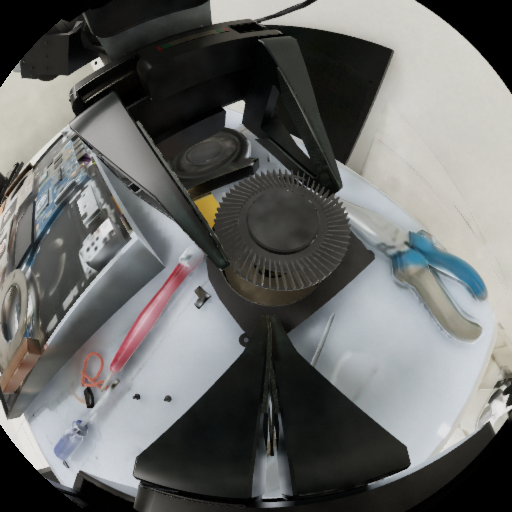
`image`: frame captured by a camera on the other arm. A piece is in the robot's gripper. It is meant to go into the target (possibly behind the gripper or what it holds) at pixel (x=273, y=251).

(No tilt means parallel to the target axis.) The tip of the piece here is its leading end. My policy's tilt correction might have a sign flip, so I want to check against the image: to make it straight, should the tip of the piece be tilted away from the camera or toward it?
The tip should be tilted toward the camera.
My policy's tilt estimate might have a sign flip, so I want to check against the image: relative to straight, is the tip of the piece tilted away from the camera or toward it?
The tip is tilted away from the camera.
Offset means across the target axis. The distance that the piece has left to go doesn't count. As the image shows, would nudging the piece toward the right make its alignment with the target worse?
Yes
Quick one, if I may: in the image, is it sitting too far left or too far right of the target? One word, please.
right
